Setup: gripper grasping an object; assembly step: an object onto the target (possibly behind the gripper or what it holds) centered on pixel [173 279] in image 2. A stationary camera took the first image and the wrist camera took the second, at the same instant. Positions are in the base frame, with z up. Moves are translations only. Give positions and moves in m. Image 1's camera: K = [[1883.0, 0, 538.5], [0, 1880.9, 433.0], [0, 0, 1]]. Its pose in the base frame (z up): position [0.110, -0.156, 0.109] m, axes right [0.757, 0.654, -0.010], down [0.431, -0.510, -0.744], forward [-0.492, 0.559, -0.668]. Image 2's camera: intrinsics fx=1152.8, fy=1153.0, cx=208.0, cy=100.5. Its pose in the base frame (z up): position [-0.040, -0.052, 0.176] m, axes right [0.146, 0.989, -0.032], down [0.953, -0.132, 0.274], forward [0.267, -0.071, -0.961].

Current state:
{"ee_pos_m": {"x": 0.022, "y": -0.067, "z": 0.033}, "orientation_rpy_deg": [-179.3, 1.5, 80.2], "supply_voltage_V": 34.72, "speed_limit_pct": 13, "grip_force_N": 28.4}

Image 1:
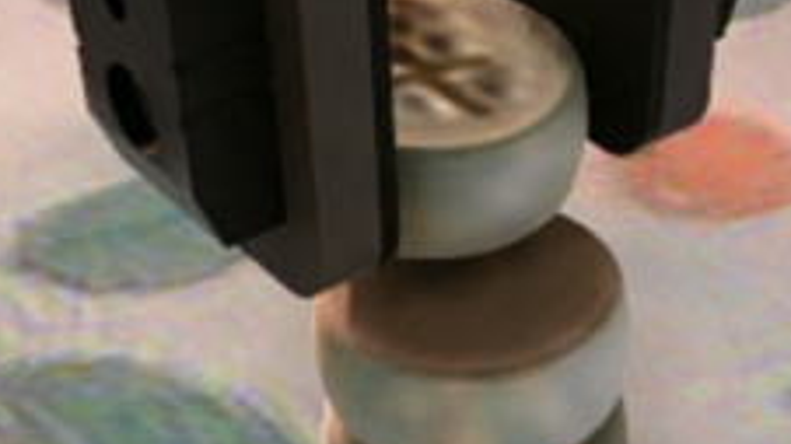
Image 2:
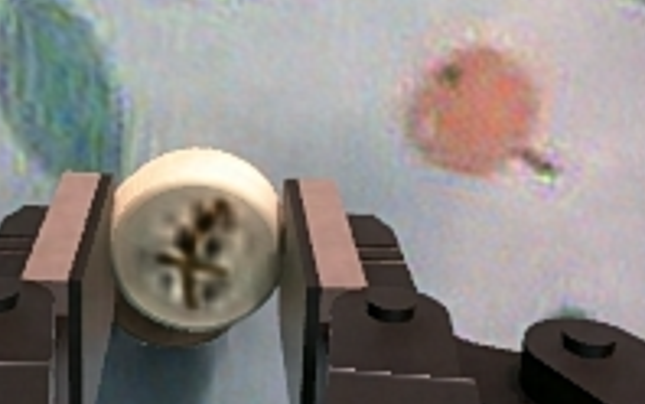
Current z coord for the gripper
0.033

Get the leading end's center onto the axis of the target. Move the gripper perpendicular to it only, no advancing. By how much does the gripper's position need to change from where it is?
{"x": 0.009, "y": -0.005, "z": 0.000}
